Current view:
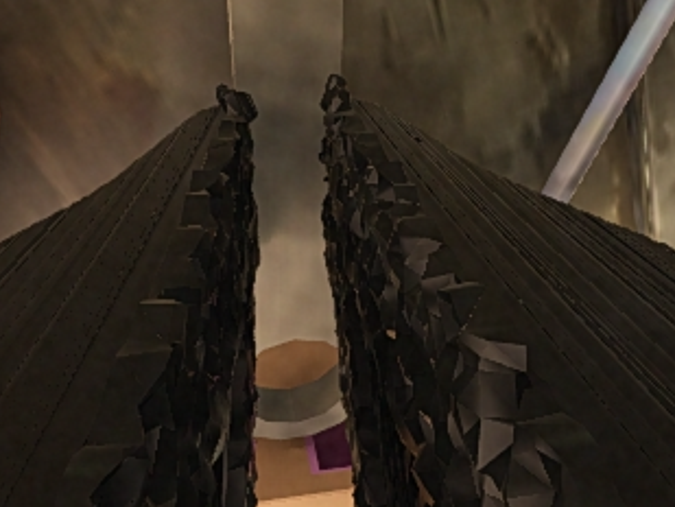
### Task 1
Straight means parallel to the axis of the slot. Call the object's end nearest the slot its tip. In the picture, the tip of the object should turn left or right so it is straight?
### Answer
left
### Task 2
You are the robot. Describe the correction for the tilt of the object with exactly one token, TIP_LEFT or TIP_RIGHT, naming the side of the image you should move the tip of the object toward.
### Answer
TIP_LEFT
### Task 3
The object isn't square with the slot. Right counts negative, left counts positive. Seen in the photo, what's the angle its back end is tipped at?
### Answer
4°
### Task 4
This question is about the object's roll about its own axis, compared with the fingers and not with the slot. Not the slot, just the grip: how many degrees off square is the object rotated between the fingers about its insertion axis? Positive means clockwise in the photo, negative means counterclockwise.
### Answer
-6°
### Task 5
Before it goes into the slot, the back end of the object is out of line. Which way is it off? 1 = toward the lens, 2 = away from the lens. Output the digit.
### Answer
2
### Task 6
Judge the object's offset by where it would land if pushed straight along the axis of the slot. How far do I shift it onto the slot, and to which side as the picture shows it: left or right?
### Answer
14.5 mm to the right
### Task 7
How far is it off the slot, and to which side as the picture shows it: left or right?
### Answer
14.5 mm to the left
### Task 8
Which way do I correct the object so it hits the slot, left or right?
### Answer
right
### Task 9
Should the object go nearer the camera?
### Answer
No
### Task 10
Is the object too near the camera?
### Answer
Yes
